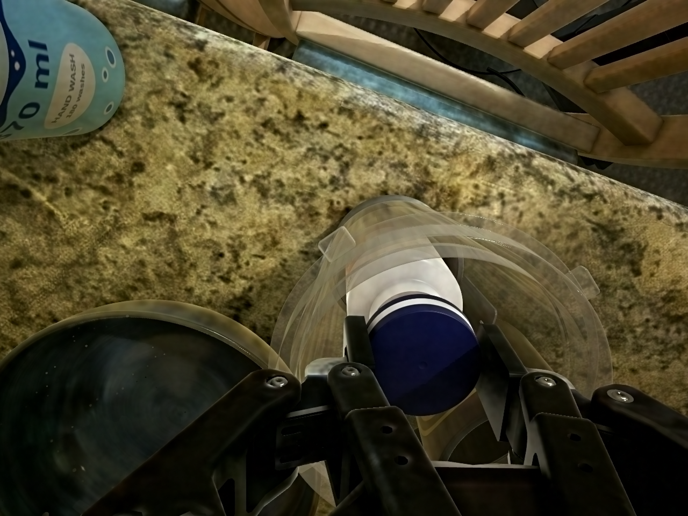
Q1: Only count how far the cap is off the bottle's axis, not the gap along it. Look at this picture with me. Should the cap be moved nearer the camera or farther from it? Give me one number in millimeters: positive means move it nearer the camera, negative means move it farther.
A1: -2 mm
